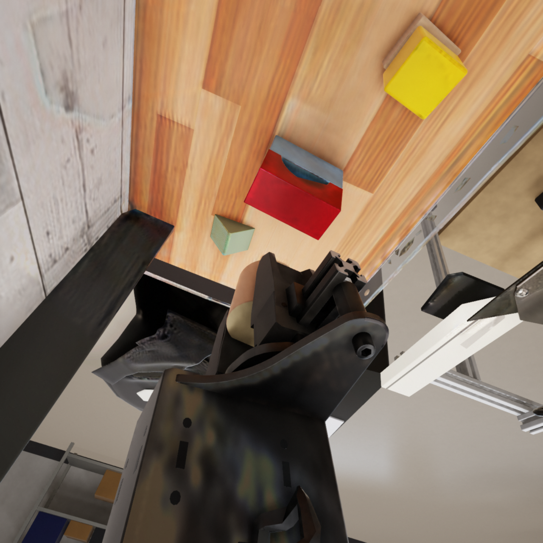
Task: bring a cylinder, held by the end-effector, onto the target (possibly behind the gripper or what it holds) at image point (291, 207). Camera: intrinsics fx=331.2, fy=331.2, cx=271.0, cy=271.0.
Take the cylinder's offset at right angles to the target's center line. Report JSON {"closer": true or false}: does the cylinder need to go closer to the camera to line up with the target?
{"closer": false}
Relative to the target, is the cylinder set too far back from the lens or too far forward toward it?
Too far forward toward the lens, 9.4 mm.
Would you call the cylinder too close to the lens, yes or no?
Yes
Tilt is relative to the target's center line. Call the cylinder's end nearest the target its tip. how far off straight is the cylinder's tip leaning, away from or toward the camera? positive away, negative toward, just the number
+9°
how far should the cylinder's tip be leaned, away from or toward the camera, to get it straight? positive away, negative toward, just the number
-9°
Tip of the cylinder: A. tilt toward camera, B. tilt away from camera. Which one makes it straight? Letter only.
A
